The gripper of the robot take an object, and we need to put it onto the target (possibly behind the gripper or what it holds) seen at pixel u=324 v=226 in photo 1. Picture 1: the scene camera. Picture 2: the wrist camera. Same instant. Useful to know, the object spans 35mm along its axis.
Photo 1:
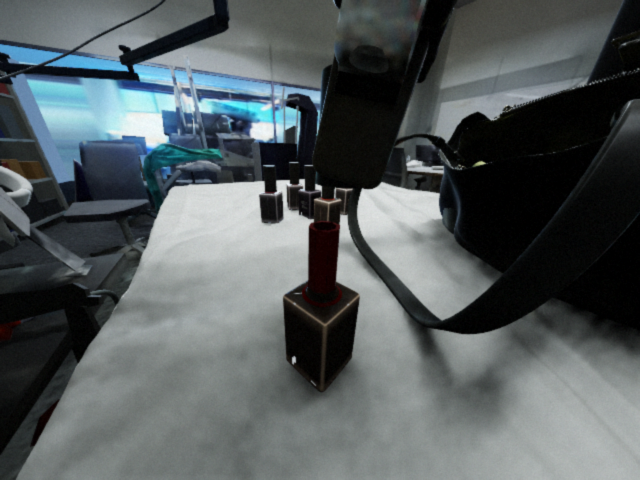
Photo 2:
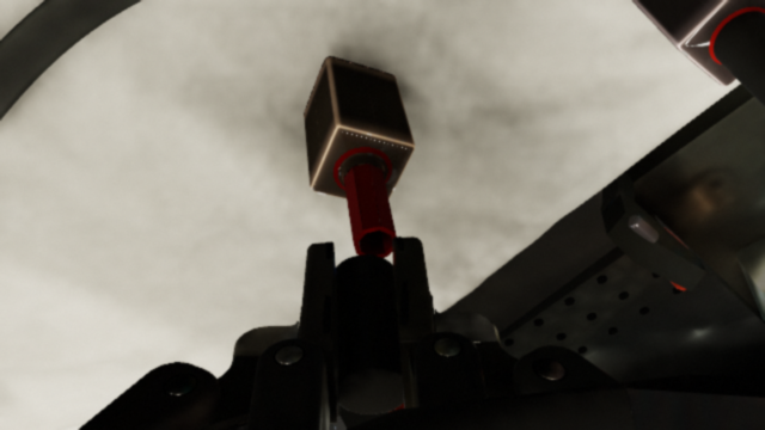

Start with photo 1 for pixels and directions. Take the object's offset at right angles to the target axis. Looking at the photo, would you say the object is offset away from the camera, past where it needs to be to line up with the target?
Yes
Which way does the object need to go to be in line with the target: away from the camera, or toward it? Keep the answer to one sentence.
It needs to go toward the camera.
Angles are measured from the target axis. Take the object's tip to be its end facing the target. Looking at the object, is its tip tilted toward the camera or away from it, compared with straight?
toward
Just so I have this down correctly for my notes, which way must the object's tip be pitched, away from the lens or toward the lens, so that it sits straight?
Away
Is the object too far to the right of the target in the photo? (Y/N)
Y
